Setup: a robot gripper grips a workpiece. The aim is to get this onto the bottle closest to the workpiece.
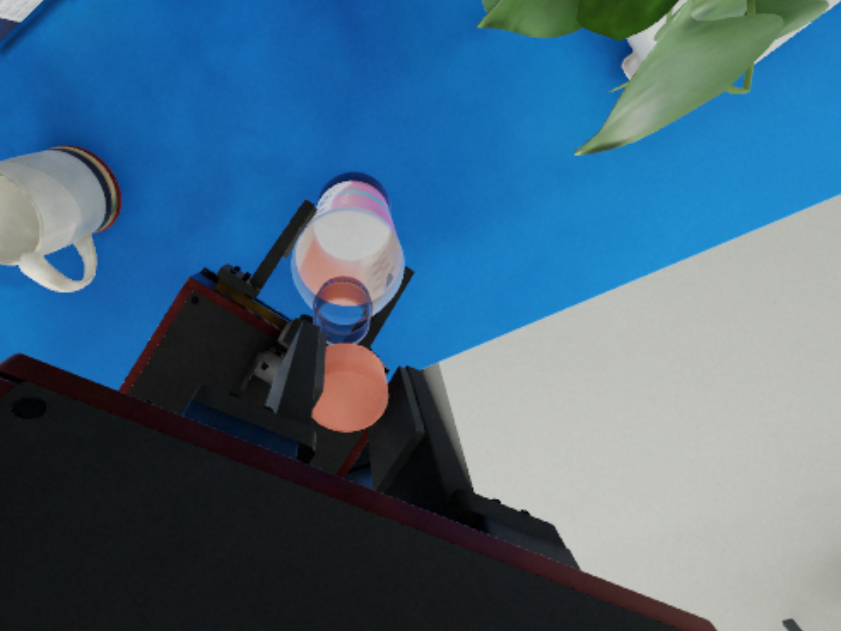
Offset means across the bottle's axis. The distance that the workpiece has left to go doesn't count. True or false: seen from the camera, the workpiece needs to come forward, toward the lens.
True
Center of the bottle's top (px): (341,322)
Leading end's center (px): (345,376)
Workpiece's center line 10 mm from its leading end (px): (345,392)
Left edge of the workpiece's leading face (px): (306,373)
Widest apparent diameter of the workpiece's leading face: 78 px
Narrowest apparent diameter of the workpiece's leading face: 66 px
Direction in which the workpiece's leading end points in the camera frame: [0.05, -0.39, 0.92]
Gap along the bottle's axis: 33.1 mm
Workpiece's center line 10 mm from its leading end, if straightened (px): (344,393)
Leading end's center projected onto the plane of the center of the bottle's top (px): (348,332)
